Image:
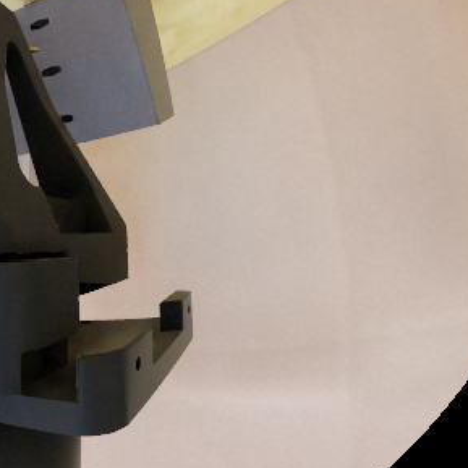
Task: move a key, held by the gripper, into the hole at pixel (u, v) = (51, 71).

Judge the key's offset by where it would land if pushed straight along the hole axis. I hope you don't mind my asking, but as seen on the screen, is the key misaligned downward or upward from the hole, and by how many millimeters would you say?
Upward, 8.6 mm
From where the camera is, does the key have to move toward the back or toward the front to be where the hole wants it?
back
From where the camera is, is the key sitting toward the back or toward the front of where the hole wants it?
front
